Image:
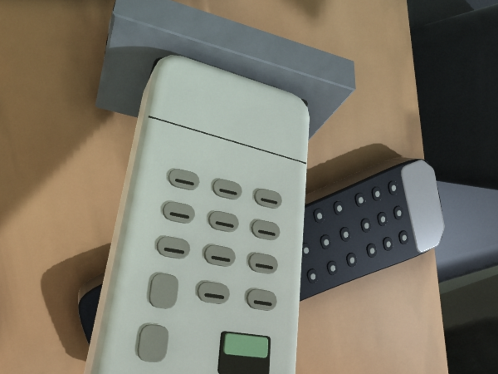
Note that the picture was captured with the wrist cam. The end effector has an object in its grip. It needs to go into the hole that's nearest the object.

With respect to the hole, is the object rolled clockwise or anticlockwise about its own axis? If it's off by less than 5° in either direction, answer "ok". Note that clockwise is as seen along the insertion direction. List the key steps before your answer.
Across its leading end, its midline runs from (162, 65) to (290, 106)
Matched to the hole, that would run from (161, 67) to (291, 104)
So it's rolled about 3° clockwise
Answer: ok

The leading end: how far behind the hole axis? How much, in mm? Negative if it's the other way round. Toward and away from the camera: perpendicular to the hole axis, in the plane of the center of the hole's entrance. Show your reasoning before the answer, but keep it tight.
Leading end at (229, 86), hole at (227, 97)
Gap along the axis ≈ 1.7 mm
Pushed straight in, it lands at (229, 83)
Its miss has a component of 15.0 px toward the viewer
Scale that way ≈ 1.74 px/mm
Offset = 15.0 / 1.74 = 8.6 mm
Answer: -8.6

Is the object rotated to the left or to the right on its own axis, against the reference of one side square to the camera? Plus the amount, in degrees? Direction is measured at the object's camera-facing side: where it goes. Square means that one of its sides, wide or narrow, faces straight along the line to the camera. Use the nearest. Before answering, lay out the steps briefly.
Across its leading end, its midline runs from (162, 65) to (290, 106)
Square to the camera, that would run from (160, 77) to (297, 96)
So it's rolled about 17° to the right
Answer: 17° right

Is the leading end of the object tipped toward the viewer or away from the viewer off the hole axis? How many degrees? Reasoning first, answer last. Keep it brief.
Leading end at (229, 86)
50 mm back along its center line: (212, 219)
If it were straight, that would be at (217, 214)
The difference has a component of 6.5 px away from the viewer
At about 1.34 px/mm, that's 6.5 / 1.34 = 4.9 mm
Its back end leans asin(4.9 / 50) = 6° that way, so its leading end points toward the viewer
Answer: 6° toward
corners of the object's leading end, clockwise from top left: (170, 48), (303, 93), (278, 118), (155, 80)
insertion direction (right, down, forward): [0.05, -0.87, 0.49]
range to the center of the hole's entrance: 18.8 cm
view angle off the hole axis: 52°
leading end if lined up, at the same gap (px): (226, 101)
